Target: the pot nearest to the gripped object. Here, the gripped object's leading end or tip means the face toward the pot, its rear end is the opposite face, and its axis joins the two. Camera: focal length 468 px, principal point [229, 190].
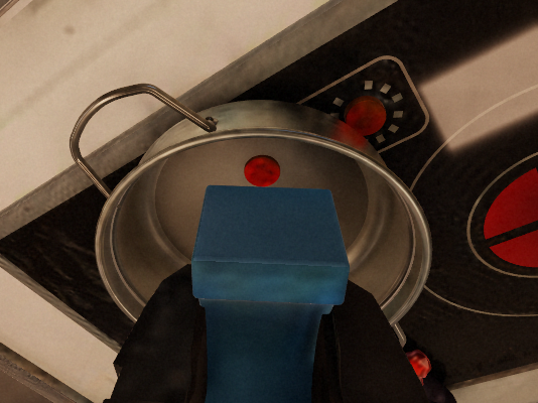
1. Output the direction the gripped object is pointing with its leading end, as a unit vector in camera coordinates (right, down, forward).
[0.06, -0.51, 0.86]

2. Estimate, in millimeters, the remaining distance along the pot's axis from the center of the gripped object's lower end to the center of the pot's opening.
13.2 mm

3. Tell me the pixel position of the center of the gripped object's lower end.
[262, 284]

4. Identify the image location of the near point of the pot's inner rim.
[260, 137]

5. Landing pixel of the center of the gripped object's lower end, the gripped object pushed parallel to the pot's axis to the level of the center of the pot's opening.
[263, 250]

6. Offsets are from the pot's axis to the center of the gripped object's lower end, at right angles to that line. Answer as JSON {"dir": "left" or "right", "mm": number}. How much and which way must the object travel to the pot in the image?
{"dir": "left", "mm": 1.1}

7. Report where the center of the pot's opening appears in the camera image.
[259, 274]

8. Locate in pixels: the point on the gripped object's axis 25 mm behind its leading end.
[262, 362]

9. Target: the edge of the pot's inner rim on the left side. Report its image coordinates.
[104, 269]

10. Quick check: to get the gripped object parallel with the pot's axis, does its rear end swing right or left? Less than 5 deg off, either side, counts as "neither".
neither

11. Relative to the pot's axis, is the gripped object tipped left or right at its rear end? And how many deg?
0 deg

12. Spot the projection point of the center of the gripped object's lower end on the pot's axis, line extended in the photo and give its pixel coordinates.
[258, 309]

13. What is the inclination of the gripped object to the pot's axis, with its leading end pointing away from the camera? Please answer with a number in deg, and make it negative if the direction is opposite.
6

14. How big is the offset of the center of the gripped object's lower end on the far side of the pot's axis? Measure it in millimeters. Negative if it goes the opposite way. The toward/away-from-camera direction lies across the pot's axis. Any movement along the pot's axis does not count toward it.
-10.1

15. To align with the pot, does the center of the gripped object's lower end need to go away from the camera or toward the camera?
away

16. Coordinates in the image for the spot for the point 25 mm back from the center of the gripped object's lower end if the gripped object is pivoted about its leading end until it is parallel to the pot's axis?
[261, 370]
